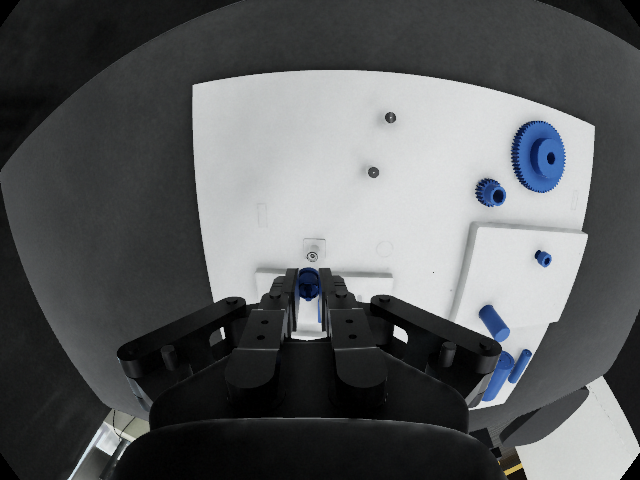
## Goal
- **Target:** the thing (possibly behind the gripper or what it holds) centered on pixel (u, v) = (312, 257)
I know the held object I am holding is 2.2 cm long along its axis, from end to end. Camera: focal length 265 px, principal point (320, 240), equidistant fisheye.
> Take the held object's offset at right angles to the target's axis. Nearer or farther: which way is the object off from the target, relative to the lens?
Nearer
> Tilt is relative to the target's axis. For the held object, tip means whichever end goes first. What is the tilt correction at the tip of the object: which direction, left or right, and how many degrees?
Right, 8°
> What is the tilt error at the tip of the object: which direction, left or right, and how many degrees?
Left, 8°
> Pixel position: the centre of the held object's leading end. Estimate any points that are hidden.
(308, 276)
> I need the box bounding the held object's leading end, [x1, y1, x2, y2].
[296, 266, 319, 285]
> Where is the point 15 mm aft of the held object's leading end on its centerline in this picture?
(308, 291)
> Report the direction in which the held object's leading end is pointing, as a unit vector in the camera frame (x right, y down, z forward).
[-0.03, -0.47, 0.88]
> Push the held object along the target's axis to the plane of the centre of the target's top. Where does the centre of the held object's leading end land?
(314, 253)
